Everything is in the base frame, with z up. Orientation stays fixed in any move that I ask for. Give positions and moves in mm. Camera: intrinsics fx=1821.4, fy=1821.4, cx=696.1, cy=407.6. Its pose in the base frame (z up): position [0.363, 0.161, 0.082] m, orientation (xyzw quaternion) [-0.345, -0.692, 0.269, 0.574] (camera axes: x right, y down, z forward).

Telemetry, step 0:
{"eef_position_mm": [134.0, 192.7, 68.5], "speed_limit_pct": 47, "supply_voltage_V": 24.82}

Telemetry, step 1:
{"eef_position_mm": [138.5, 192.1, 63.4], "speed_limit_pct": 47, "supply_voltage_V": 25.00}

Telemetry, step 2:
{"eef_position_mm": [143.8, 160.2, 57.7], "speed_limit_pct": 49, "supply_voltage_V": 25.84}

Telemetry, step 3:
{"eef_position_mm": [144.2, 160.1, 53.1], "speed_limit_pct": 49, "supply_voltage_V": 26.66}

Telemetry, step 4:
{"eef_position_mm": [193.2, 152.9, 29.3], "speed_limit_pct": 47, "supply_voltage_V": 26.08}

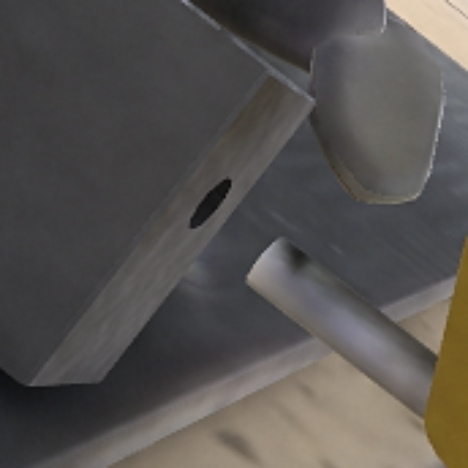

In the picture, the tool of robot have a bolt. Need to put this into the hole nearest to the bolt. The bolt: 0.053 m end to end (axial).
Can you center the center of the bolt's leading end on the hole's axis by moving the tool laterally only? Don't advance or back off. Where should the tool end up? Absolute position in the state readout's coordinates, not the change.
[185.5, 152.9, 28.2]
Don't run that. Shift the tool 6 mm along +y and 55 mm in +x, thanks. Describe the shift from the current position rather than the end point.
[55.0, 6.0, 0.0]
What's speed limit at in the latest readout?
47%
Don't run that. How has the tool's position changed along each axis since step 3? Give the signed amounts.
[49.0, -7.2, -23.8]
